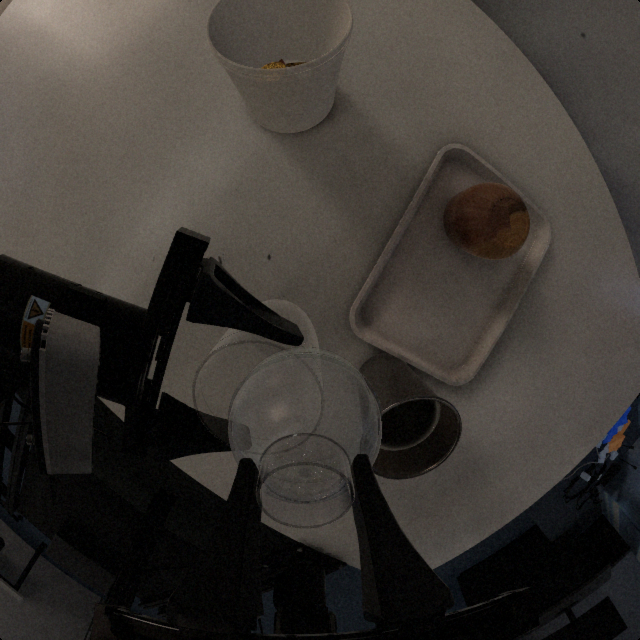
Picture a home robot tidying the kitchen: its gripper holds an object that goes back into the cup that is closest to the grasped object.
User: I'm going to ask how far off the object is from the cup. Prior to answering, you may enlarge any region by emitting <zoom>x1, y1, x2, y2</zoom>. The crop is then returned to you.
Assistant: <zoom>150, 290, 490, 630</zoom>
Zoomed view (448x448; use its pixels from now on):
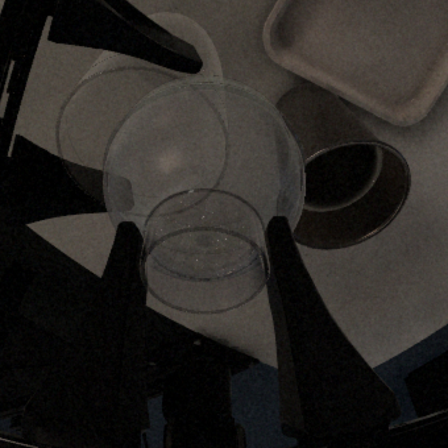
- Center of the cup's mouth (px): [140, 149]
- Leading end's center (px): [204, 158]
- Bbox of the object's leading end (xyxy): [117, 74, 291, 226]
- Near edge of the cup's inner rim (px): [149, 71]
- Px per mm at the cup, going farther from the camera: 1.7
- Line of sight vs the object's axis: 29°
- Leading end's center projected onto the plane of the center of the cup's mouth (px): [204, 150]
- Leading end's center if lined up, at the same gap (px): [138, 157]
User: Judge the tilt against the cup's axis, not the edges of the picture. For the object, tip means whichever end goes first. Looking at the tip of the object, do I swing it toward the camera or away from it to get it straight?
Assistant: Toward
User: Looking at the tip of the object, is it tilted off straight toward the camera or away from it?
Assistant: Away
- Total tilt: 4°
